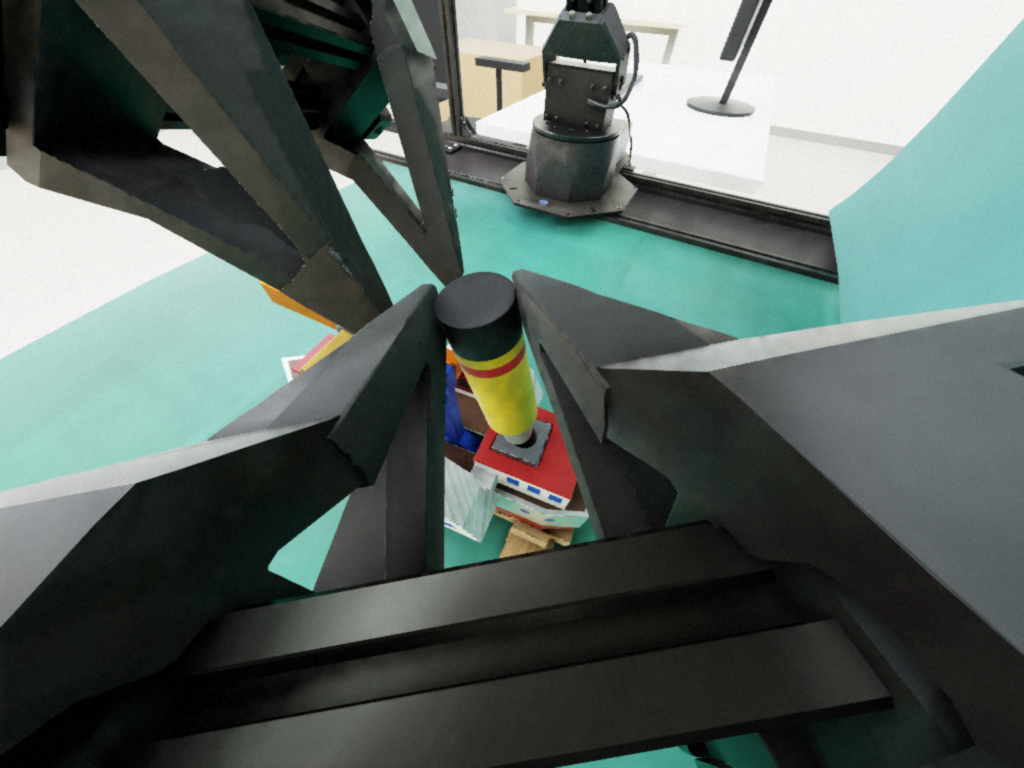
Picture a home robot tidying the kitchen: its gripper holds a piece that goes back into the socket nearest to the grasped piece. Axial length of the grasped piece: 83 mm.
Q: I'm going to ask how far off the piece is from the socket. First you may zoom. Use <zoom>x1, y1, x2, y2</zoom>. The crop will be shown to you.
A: <zoom>430, 350, 600, 520</zoom>
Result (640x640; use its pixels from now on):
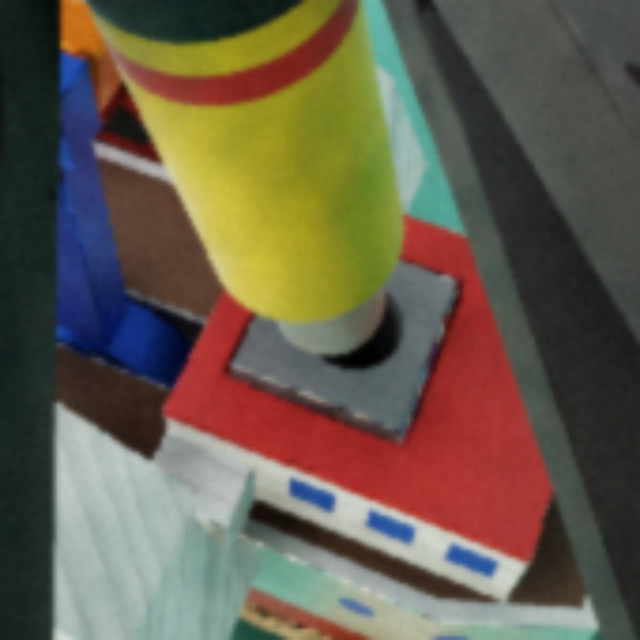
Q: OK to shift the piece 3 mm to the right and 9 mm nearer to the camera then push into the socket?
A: Not yet. That move goes the wrong way. Swing the piece's tail end 10° to the right and 3° further from the camera, pivoting on its leading end. Shift the piece 3 mm to the right and 9 mm further from the camera. Then guide it straight in.
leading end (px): [333, 313]
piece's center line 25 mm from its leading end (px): [301, 216]
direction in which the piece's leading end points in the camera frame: [0.16, 0.56, 0.82]
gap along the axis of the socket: 20 mm
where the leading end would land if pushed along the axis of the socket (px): [327, 377]
